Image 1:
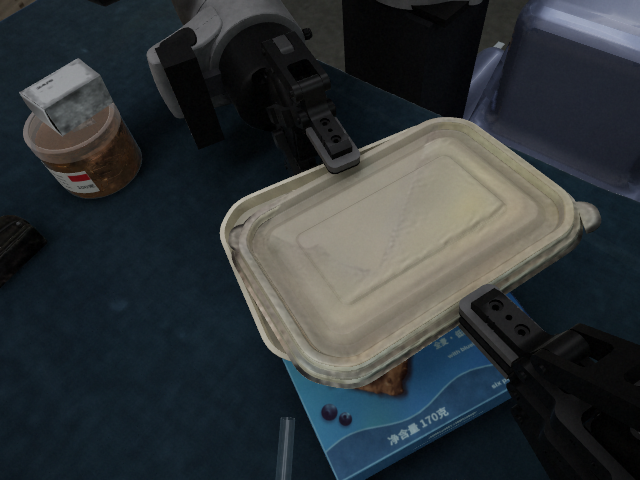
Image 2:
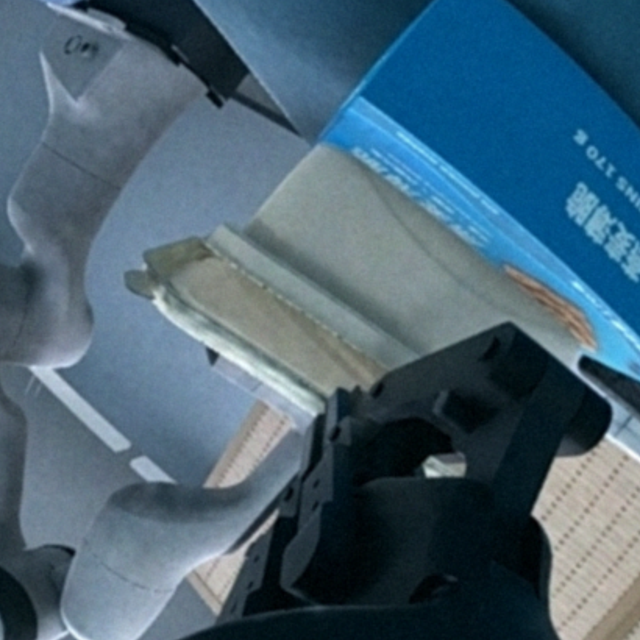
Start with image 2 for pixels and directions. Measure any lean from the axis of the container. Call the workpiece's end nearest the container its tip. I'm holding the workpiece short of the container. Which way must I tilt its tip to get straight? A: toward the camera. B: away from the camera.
B
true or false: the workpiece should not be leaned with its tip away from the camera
false
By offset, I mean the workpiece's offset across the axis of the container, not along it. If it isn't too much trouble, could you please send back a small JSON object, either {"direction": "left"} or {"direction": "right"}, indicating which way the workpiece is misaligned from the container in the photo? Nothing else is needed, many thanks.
{"direction": "left"}
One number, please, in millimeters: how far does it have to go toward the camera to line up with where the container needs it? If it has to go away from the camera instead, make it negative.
-16.9 mm
